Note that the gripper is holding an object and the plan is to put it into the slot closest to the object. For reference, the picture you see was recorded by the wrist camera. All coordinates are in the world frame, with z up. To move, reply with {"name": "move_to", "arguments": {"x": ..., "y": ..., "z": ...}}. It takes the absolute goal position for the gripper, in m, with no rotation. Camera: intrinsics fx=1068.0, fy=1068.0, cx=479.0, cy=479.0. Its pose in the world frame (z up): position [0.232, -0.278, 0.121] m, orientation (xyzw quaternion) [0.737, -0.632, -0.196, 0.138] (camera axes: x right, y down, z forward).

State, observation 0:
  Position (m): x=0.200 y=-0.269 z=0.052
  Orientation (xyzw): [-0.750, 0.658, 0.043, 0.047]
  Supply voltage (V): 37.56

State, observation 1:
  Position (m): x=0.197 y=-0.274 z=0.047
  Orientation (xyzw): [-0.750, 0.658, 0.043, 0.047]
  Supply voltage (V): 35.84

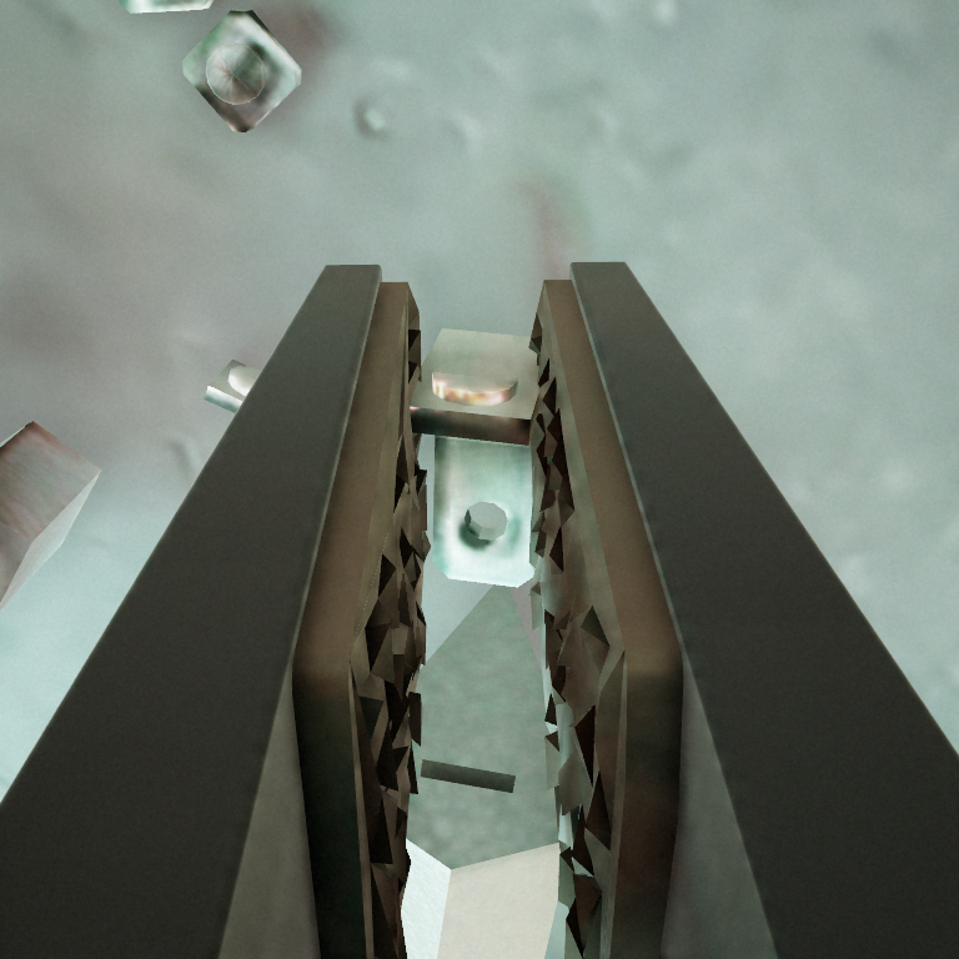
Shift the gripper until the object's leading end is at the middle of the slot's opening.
{"name": "move_to", "arguments": {"x": 0.171, "y": -0.275, "z": 0.044}}

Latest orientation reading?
[-0.750, 0.658, 0.043, 0.047]

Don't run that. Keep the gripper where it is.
{"name": "move_to", "arguments": {"x": 0.197, "y": -0.274, "z": 0.047}}
